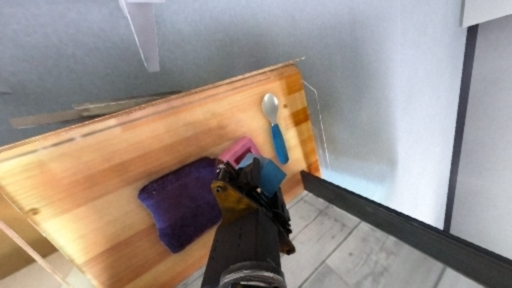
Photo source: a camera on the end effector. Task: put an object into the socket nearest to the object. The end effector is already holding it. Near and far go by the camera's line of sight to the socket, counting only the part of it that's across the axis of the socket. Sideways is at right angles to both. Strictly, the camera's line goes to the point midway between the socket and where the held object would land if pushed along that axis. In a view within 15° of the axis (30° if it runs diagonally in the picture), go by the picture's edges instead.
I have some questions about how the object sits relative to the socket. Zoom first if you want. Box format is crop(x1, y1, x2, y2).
crop(180, 110, 280, 210)
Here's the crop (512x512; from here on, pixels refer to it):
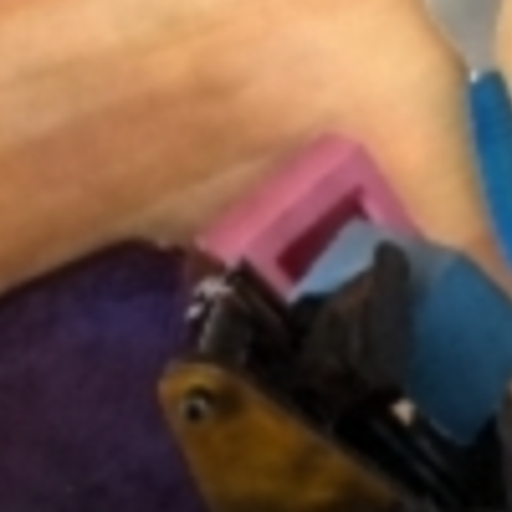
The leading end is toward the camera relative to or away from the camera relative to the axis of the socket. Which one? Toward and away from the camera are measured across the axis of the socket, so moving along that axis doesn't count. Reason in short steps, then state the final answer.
Leading end at (356, 292), socket at (347, 260)
Gap along the axis ≈ 22.1 mm
Pushed straight in, it lands at (322, 271)
Its miss has a component of 16.1 px toward the camera
Scale that way ≈ 2.95 px/mm
Offset = 16.1 / 2.95 = 5.5 mm
=> toward
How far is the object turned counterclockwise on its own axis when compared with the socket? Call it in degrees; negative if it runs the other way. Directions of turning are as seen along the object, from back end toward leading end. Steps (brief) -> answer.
Across its leading end, its midline runs from (321, 337) to (390, 248)
Matched to the socket, that would run from (314, 330) to (396, 255)
So it's rolled about 10° counterclockwise
=> 10
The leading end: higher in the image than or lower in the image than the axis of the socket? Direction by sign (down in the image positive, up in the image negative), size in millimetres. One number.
6.2
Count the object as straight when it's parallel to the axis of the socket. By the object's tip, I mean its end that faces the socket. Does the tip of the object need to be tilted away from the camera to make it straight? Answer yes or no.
no
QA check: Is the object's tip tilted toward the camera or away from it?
The tip is tilted 7° away from the camera.
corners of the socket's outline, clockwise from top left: (272, 259), (359, 182), (414, 262), (334, 338)
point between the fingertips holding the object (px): (405, 332)
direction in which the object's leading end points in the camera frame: [-0.40, -0.07, 0.91]
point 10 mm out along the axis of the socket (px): (362, 269)
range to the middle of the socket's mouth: 24.6 cm
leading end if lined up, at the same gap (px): (382, 280)
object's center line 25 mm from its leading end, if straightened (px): (402, 320)
